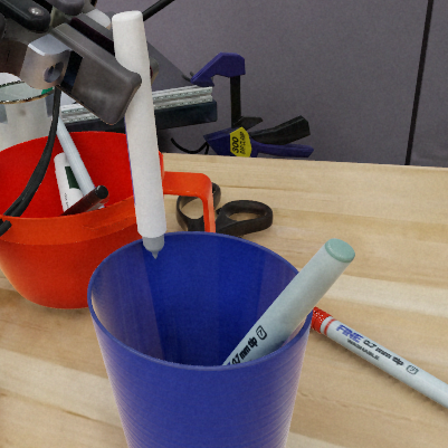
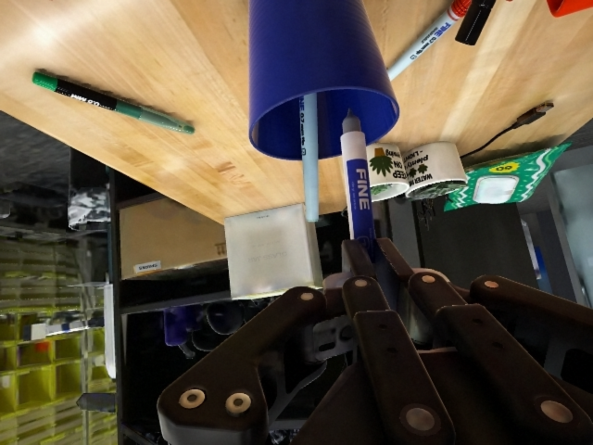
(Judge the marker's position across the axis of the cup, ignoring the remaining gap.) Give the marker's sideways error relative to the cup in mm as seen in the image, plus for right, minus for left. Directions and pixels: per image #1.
-13.7 mm

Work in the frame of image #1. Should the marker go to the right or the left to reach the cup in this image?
The right

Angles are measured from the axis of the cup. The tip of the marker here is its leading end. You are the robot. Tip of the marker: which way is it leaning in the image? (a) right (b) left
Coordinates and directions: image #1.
a

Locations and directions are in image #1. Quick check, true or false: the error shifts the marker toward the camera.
False

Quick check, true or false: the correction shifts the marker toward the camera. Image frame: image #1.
True

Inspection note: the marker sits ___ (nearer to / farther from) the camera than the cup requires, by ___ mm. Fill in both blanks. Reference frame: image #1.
Farther from, 19.8 mm

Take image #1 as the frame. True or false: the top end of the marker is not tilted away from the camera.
True

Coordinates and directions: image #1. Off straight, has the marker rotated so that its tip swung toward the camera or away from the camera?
Away from the camera
